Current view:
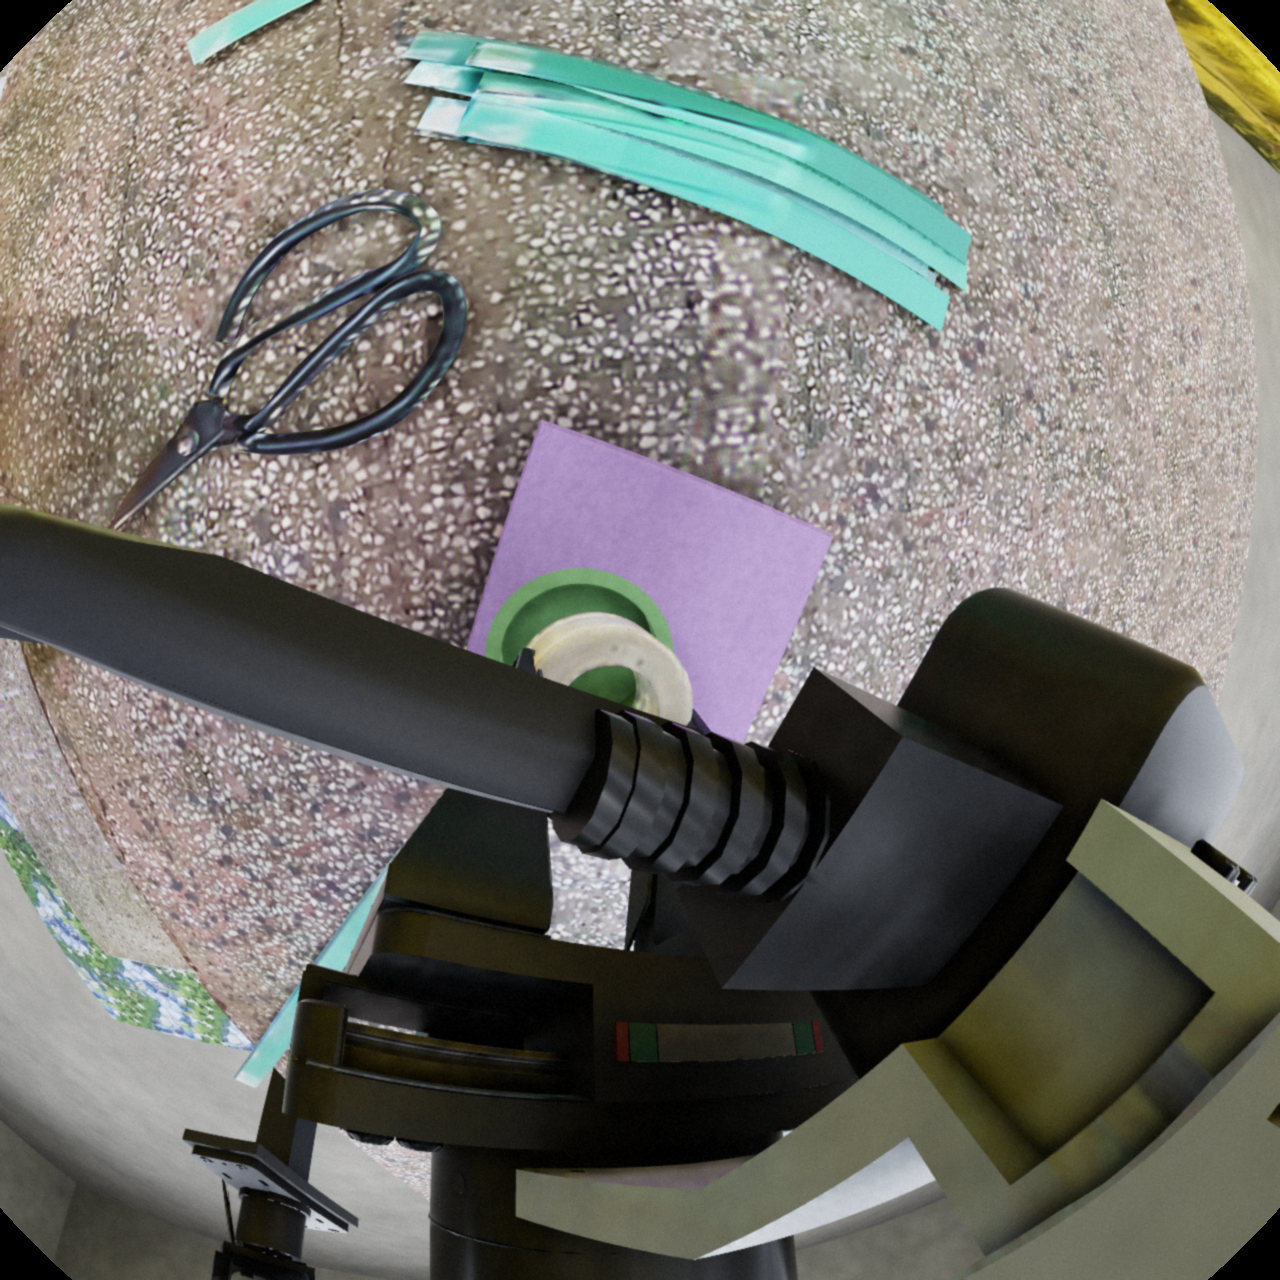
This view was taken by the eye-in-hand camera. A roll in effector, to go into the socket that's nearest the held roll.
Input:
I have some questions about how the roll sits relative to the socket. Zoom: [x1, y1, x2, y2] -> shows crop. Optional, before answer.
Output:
[420, 550, 730, 860]
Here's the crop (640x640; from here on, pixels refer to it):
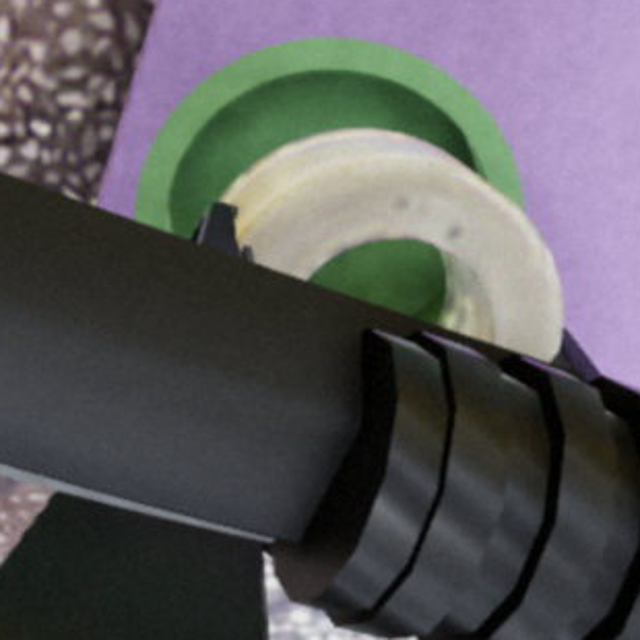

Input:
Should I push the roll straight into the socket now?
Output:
No. Tilt the roll's rear end 8° left and 2° away from the camera, pivoting on its leading end. Move the roll 1.0 mm left and 3.2 mm towards the camera. Then slide it straight in.

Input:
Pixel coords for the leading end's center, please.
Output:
(354, 290)

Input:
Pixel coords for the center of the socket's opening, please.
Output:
(331, 229)

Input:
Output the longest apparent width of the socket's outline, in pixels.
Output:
328 px

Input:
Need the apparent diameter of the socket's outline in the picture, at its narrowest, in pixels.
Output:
305 px

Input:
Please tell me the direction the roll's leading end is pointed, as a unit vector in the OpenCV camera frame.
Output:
[-0.30, -0.25, 0.92]

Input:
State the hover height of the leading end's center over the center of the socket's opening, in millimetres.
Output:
13.8 mm

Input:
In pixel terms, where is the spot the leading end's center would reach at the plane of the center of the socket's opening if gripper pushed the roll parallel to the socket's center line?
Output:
(343, 249)

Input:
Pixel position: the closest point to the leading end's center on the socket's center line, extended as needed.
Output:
(340, 269)
